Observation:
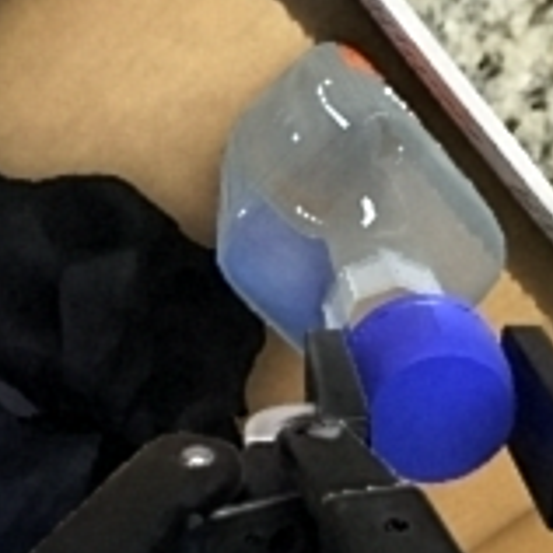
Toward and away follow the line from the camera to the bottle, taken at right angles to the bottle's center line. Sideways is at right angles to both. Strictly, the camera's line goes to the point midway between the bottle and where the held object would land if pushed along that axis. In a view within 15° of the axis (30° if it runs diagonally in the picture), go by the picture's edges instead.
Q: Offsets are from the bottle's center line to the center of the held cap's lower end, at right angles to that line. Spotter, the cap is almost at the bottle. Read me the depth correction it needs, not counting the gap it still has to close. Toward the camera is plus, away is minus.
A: +2.5 mm

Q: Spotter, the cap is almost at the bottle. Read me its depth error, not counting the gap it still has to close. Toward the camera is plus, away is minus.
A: -2.5 mm

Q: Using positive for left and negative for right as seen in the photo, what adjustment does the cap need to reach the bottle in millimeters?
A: +1.9 mm

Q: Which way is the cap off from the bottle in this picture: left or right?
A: right

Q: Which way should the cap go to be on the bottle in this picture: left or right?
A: left
